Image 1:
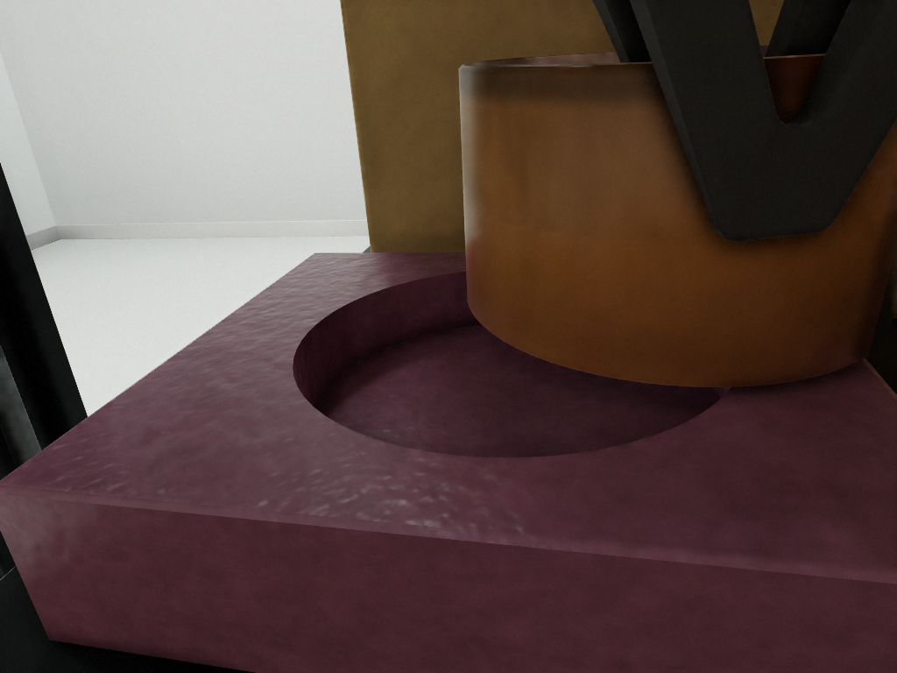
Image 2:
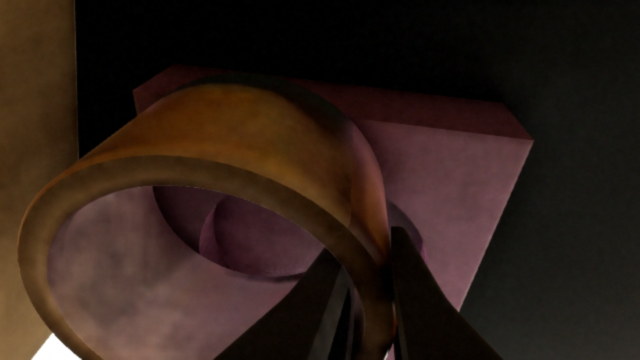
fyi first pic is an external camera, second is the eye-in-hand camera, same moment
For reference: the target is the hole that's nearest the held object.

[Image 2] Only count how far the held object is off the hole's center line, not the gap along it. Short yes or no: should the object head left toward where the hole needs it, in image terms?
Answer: No
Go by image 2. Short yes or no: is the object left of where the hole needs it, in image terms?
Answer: Yes
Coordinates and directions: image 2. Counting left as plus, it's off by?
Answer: 25.0 mm
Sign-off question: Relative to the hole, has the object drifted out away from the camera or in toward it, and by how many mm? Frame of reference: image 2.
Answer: In toward the camera, 26.6 mm
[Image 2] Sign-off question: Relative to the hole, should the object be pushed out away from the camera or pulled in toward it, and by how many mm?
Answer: Out away from the camera, 26.6 mm
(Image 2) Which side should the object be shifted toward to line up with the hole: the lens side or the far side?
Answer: the far side
